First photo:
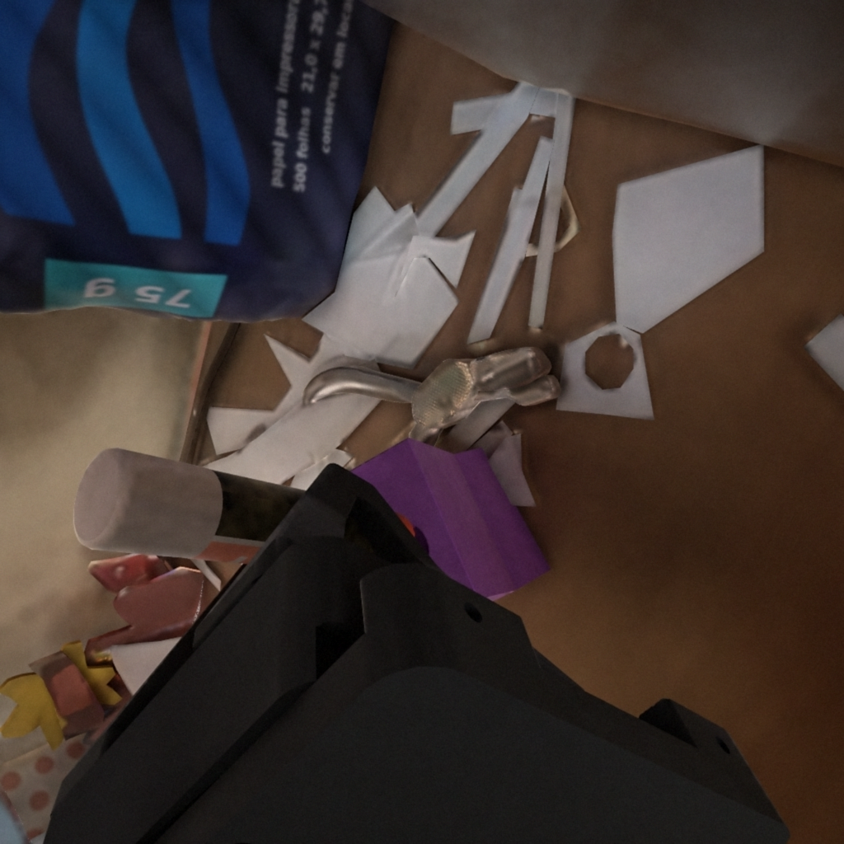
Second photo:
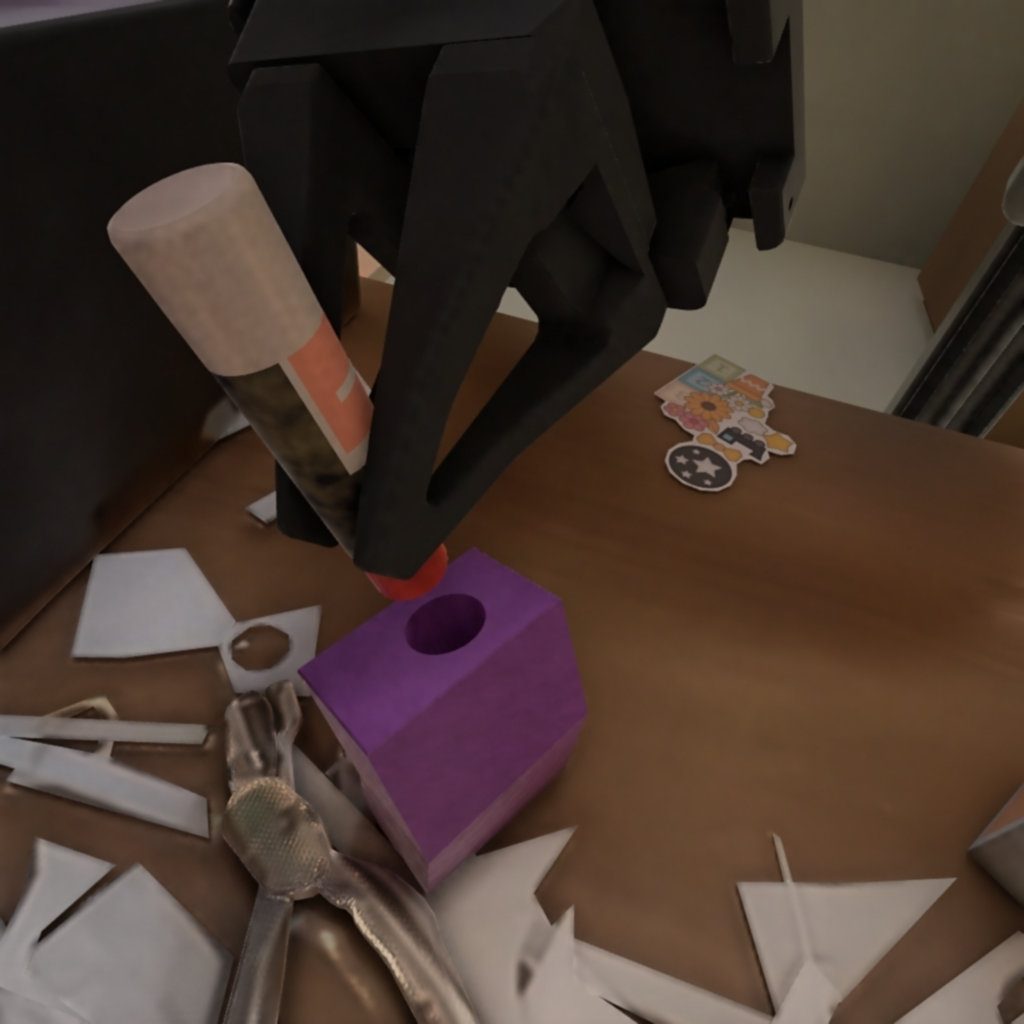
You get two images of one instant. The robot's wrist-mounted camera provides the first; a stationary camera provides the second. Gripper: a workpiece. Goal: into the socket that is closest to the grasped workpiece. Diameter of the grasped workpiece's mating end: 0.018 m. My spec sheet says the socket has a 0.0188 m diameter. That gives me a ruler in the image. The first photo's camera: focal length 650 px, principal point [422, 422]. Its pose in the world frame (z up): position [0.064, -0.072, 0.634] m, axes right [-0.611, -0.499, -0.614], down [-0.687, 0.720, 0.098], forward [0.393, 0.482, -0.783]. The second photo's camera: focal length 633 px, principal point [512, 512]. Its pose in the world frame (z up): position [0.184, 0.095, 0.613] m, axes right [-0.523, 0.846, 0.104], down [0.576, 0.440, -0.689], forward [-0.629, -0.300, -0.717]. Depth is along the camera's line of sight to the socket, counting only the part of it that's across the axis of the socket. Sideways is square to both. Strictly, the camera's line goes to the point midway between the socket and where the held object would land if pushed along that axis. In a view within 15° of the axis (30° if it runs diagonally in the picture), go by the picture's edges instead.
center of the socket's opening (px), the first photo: [399, 552]
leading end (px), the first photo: [392, 543]
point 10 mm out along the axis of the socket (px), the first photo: [384, 553]
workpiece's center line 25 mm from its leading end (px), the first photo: [327, 532]
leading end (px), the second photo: [412, 569]
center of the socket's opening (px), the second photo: [445, 622]
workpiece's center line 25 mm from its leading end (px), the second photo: [366, 496]
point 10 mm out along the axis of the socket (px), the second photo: [432, 590]
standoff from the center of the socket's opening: 14 mm
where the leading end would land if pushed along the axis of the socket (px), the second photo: [430, 614]
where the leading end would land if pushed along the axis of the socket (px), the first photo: [413, 543]
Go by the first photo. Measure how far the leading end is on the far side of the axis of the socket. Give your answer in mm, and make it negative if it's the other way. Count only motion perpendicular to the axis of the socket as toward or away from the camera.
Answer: -4
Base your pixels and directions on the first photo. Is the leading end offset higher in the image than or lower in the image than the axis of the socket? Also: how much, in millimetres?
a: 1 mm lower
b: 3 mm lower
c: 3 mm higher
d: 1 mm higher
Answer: c
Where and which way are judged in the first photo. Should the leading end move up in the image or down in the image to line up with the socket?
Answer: down
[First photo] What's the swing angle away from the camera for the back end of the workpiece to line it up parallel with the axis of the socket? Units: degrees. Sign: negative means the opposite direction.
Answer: -15
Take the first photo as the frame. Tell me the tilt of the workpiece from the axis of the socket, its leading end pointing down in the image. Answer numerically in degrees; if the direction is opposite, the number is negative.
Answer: 6
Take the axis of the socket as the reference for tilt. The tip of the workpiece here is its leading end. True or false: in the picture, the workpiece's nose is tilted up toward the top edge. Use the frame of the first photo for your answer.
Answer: False
